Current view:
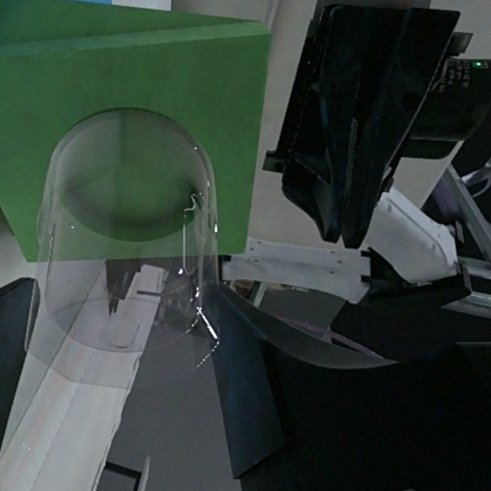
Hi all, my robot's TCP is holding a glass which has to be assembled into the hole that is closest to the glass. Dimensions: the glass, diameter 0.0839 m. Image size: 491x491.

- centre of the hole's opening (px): (131, 184)
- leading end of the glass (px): (131, 190)
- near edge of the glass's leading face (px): (142, 110)
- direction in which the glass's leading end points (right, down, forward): [-0.01, -0.71, 0.71]
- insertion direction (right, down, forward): [0.03, -0.70, 0.72]
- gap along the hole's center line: 13.3 mm
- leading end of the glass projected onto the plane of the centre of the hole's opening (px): (133, 176)

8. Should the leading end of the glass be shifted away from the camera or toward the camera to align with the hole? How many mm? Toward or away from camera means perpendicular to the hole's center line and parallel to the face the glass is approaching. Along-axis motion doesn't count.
away, 5.5 mm

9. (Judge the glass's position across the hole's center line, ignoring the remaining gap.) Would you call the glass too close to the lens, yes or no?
Yes

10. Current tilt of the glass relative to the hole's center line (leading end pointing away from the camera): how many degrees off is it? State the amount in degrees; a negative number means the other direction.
-1

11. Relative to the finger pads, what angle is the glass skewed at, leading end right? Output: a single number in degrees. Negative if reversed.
0
